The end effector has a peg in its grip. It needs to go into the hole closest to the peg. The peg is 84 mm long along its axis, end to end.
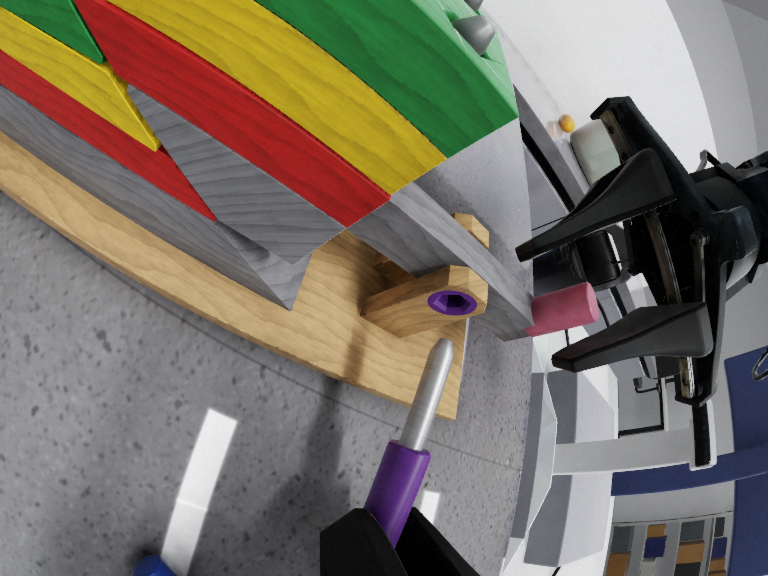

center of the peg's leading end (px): (446,339)
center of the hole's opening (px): (452,303)
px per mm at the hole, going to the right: 2.9
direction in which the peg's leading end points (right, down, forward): [0.33, -0.91, 0.26]
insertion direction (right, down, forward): [0.19, -0.84, 0.50]
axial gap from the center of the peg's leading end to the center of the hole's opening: 13.4 mm
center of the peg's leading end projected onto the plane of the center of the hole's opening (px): (450,303)
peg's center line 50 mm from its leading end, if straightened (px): (420,498)
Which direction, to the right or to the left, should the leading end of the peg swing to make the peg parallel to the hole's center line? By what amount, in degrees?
left, 10°
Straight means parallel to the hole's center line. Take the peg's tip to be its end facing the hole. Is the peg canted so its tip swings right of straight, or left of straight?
Right
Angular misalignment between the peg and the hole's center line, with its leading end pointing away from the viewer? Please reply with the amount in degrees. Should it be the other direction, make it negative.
-13
